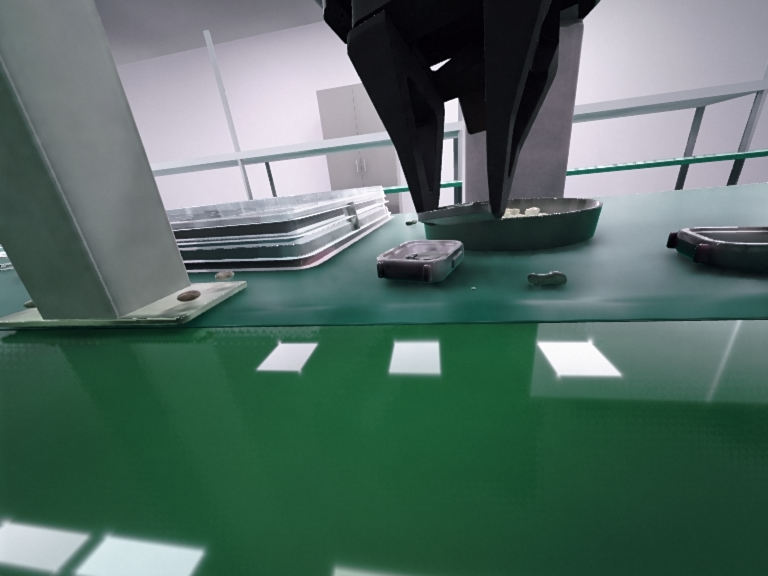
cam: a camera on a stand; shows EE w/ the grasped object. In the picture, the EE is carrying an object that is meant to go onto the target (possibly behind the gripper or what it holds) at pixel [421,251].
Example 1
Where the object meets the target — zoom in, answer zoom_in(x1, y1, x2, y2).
zoom_in(320, 110, 560, 350)
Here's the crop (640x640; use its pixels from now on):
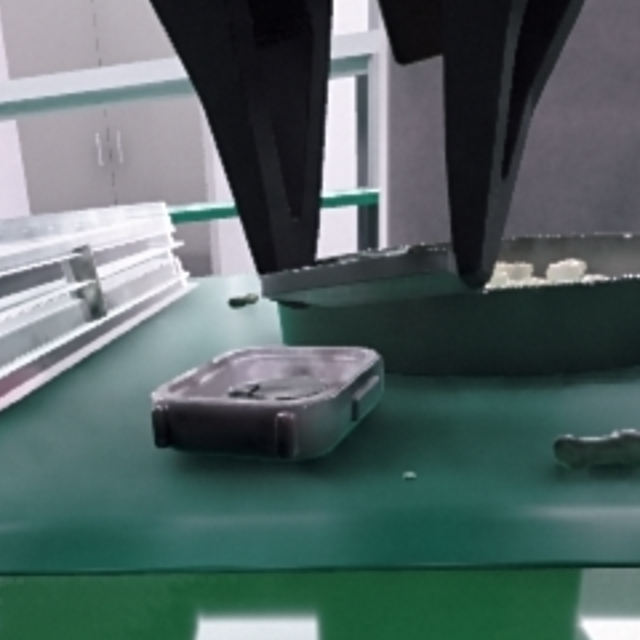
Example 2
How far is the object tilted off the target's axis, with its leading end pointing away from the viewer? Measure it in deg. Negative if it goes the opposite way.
-14
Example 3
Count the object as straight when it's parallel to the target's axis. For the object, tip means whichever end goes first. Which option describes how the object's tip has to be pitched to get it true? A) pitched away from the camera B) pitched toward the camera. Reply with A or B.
A
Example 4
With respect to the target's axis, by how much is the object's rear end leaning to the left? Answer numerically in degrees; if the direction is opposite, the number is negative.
1
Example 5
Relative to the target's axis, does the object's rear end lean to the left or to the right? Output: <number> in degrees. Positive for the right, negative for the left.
-1
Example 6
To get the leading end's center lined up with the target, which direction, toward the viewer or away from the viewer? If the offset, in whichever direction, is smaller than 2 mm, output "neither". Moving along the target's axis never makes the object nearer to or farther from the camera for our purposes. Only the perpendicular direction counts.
away
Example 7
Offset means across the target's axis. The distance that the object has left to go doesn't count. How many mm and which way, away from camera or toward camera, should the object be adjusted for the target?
6.5 mm away from the camera.
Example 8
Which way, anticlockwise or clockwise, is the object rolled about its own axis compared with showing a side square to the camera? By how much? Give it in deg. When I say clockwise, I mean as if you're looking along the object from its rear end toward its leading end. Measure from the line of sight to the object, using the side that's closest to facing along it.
16 deg clockwise
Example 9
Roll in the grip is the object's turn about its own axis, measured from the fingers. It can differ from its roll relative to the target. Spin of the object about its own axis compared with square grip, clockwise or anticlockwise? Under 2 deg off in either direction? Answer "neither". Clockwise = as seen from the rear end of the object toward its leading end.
neither
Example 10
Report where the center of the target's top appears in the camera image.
(271, 378)
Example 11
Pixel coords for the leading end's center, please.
(379, 292)
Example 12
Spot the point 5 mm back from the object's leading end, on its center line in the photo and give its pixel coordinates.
(377, 262)
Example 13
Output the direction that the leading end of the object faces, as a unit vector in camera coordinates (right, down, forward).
[0.07, 0.99, 0.12]
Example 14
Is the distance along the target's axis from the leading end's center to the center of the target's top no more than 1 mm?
no
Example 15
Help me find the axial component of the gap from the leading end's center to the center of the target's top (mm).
15.5
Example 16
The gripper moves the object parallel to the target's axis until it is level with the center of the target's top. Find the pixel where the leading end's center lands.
(379, 381)
